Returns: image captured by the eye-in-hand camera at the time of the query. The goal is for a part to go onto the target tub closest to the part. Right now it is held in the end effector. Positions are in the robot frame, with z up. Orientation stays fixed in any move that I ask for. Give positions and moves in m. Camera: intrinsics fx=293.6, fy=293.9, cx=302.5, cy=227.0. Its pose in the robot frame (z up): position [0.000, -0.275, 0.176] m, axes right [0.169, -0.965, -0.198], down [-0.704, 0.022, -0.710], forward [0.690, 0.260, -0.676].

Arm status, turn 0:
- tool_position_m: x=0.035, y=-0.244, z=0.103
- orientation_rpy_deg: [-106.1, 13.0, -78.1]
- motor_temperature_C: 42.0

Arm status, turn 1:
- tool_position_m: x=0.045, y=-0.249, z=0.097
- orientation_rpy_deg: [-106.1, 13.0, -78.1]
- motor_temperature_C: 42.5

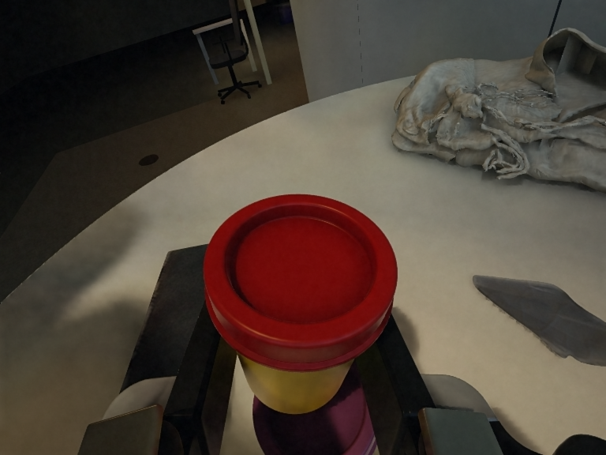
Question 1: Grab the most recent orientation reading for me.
[-106.1, 13.0, -78.1]
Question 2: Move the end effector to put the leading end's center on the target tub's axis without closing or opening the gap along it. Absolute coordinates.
x=0.037, y=-0.254, z=0.097
